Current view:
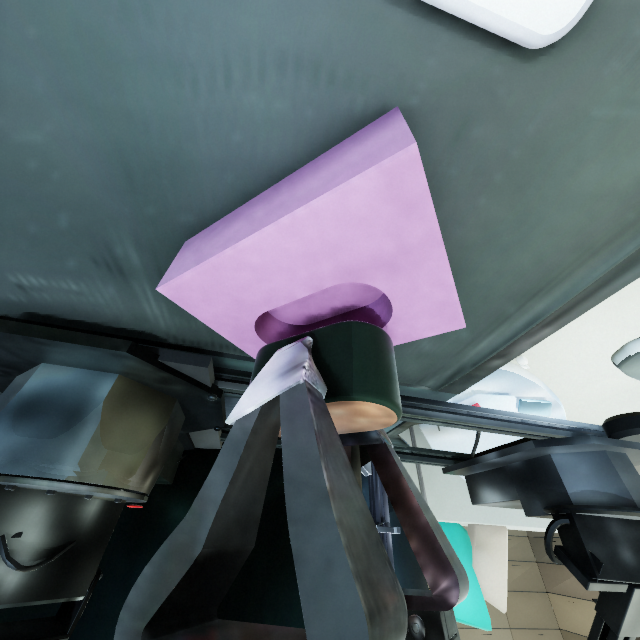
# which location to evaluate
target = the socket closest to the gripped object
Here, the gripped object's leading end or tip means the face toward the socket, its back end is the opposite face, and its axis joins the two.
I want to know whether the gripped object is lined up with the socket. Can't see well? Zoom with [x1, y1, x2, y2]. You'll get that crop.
[180, 180, 430, 430]
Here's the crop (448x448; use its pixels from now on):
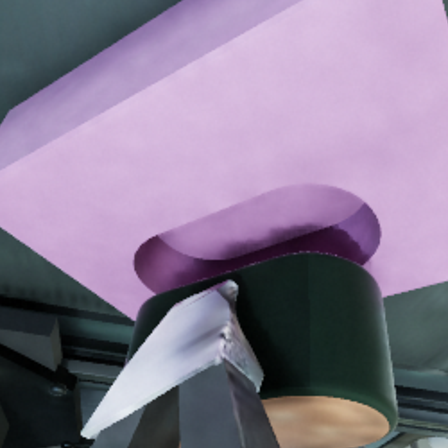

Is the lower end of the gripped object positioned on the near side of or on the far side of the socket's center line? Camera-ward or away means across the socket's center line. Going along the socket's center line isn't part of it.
far side

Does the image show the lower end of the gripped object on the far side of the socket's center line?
yes
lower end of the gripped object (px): x=252, y=308
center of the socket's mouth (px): x=250, y=257
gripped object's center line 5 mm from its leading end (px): x=251, y=324
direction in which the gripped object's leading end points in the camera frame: [0.06, -0.78, 0.63]
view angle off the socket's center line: 52°

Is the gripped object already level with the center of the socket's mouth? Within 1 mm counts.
no
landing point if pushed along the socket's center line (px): x=254, y=276
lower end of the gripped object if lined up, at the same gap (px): x=248, y=290
